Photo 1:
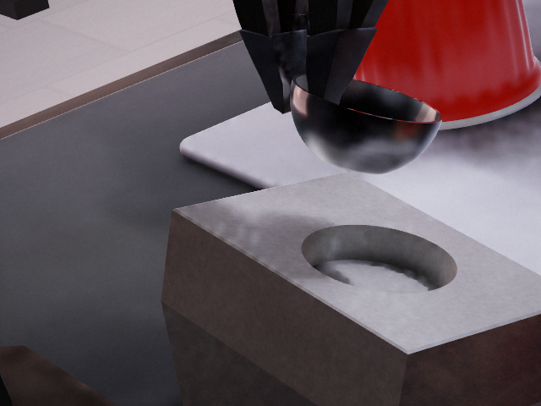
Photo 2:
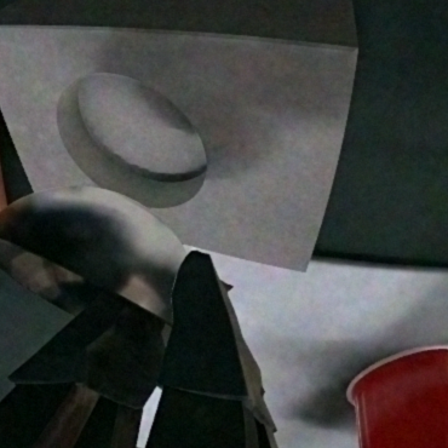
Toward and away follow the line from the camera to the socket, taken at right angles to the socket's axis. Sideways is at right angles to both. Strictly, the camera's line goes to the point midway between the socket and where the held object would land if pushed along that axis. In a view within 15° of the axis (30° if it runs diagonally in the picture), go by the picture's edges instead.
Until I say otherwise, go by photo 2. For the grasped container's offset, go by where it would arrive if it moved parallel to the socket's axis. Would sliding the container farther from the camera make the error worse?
No
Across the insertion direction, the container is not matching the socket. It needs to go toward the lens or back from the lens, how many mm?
Back from the lens, 12 mm.
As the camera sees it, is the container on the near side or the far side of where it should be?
the near side
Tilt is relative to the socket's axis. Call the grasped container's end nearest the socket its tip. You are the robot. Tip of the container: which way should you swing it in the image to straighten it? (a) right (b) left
a
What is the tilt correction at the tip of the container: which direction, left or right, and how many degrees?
Right, 6°
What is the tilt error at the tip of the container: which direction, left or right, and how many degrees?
Left, 6°
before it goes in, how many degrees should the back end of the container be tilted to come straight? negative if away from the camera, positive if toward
+8°
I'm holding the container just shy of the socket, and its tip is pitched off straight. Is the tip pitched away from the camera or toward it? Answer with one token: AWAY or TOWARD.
TOWARD
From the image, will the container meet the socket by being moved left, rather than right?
Yes
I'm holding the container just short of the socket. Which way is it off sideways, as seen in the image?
Right.
